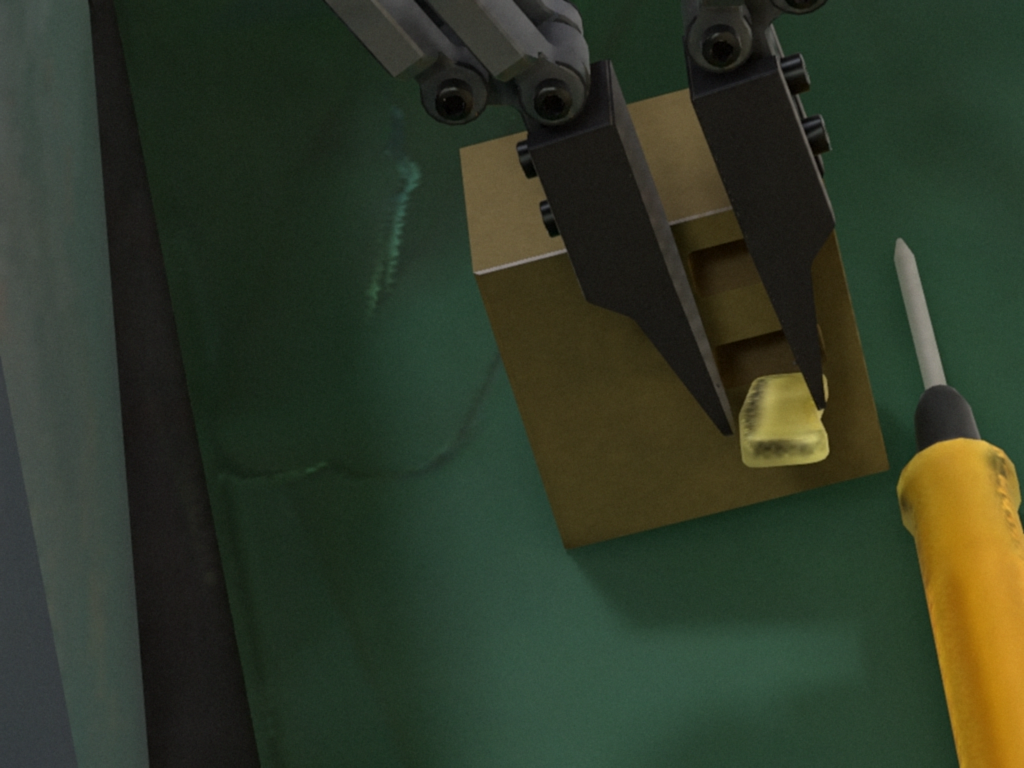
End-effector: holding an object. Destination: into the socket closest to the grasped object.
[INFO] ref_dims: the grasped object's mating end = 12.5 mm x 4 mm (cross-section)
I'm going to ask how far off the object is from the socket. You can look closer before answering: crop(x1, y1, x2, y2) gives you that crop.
crop(550, 240, 980, 670)
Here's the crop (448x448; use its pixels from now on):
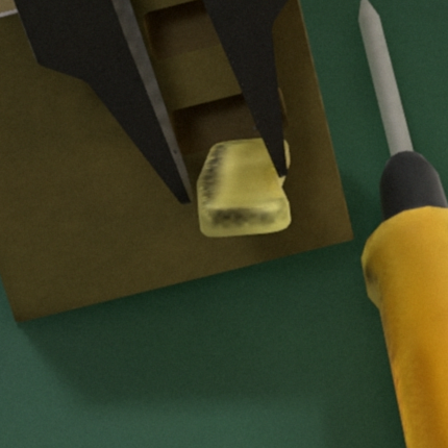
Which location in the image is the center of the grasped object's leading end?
(249, 150)
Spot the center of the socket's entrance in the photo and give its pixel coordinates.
(229, 120)
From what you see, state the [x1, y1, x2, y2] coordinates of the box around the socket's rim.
[167, 83, 290, 157]
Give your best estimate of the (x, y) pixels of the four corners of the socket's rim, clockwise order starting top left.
(167, 111), (279, 83), (290, 129), (179, 157)
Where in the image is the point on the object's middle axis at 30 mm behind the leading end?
(239, 211)
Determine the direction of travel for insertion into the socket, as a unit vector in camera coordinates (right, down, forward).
[-0.07, -0.59, 0.80]
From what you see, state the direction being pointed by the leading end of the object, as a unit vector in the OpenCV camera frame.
[0.15, -0.28, 0.95]
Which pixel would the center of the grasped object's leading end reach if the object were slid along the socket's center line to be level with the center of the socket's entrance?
(239, 109)
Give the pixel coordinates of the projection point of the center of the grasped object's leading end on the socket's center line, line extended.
(239, 161)
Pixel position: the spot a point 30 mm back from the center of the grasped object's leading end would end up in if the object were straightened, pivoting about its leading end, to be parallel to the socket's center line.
(282, 277)
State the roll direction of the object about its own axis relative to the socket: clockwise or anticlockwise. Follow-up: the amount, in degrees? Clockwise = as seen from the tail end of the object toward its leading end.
Clockwise, 6 deg
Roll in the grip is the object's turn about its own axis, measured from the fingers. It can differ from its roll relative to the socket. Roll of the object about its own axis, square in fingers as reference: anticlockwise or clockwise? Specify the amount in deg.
Clockwise, 11 deg
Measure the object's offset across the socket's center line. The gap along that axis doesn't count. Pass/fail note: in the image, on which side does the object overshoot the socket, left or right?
Right
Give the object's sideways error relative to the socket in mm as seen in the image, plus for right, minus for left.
+1.8 mm
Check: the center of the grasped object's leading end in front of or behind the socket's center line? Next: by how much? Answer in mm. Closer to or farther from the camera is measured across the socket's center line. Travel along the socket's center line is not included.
In front, 1.5 mm
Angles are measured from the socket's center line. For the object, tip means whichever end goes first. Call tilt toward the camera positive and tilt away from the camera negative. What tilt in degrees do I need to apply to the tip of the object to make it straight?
+23°
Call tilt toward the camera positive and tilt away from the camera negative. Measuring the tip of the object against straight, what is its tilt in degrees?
-23°
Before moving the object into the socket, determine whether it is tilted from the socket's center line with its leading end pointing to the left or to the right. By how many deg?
Right, 7 deg
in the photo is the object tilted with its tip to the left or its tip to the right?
right
